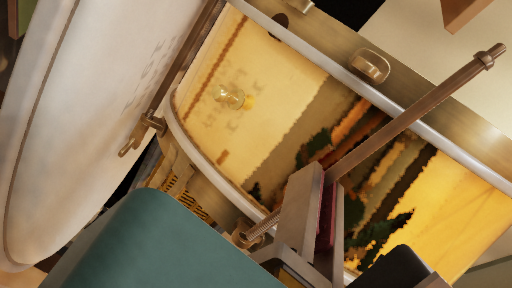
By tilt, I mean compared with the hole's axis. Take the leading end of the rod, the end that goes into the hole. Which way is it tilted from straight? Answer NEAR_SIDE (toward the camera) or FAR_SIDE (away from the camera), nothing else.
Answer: FAR_SIDE
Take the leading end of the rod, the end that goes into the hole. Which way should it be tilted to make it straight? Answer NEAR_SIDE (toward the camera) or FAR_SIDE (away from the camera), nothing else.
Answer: NEAR_SIDE
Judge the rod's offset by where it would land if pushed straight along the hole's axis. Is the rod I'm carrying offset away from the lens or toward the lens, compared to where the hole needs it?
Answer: It's offset toward the lens.
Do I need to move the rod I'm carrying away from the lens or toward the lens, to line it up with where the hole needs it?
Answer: I need to move it away from the lens.
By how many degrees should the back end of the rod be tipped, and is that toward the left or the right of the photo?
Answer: 15°, toward the left.
